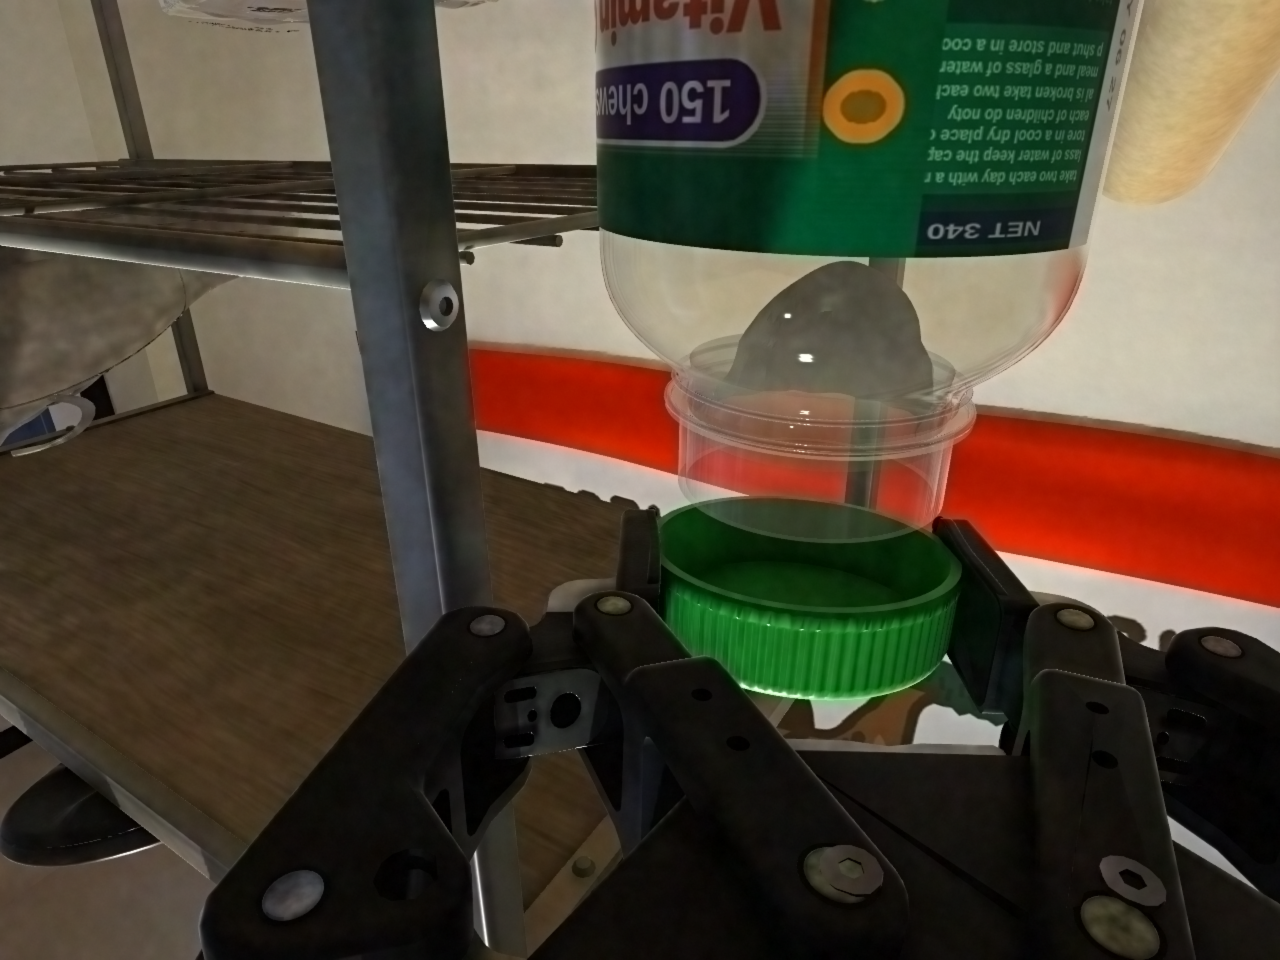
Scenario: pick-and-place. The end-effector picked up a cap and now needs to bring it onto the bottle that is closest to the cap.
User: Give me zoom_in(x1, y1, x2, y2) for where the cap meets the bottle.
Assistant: zoom_in(560, 140, 1120, 700)
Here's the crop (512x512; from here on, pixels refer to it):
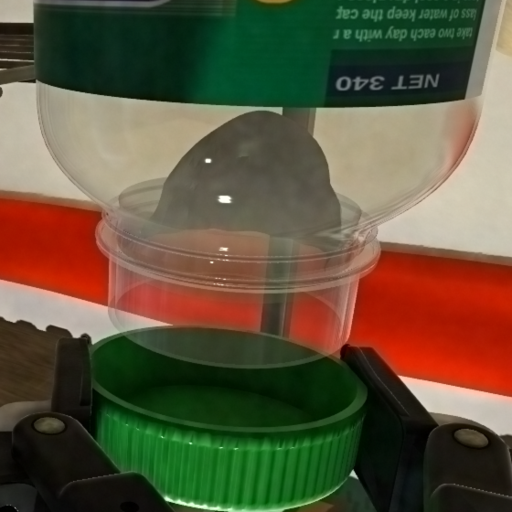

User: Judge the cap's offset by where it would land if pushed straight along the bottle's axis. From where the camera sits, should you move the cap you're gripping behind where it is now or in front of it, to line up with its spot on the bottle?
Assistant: Behind

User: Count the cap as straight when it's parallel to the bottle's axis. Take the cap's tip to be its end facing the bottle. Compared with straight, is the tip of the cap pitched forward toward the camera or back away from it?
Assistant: The tip is pitched back away from the camera.

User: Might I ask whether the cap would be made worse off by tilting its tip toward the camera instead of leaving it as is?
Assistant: No

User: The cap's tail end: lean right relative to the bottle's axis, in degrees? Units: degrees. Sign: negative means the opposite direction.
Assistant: -0.2

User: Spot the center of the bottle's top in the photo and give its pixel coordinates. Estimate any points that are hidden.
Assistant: (225, 314)

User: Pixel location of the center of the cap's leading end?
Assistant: (219, 369)

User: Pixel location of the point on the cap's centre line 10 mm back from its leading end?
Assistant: (215, 412)

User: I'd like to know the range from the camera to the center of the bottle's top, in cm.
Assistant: 16.1 cm

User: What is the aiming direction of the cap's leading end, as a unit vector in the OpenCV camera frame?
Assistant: [0.03, -0.95, -0.30]

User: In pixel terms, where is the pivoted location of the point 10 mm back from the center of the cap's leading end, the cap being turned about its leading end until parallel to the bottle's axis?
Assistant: (215, 409)

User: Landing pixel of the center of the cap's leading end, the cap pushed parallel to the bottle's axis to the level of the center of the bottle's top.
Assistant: (222, 326)
